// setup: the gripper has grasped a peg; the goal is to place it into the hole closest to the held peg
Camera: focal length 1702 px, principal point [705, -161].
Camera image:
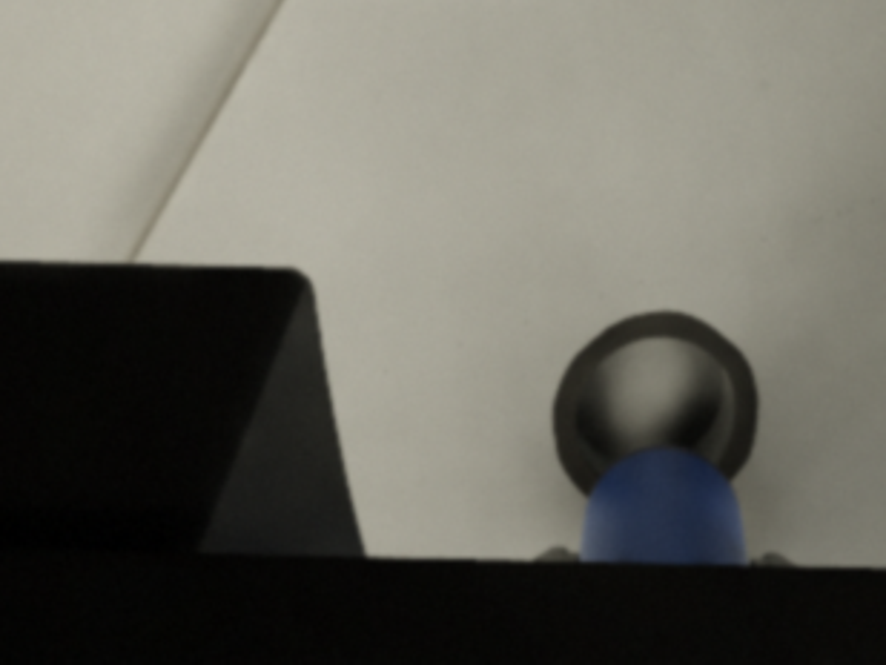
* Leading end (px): [662, 523]
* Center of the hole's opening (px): [656, 417]
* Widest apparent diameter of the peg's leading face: 161 px
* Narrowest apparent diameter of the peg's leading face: 157 px
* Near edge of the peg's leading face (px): [638, 447]
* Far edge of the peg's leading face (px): [687, 600]
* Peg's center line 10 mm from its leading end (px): [662, 557]
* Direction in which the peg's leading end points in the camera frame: [-0.02, 0.07, 1.00]
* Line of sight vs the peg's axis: 17.8°
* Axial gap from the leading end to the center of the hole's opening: 5.2 mm
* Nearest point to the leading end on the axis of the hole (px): [664, 437]
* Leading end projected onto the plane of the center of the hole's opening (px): [655, 501]

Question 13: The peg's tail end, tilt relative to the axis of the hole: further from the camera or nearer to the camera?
Nearer

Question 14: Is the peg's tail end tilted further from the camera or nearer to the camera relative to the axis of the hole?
Nearer

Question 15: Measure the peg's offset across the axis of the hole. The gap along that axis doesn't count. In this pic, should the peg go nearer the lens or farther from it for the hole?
Nearer

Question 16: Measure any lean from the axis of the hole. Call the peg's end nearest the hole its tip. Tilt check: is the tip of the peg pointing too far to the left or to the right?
right

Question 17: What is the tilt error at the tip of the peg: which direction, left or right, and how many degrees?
Right, 5.8°
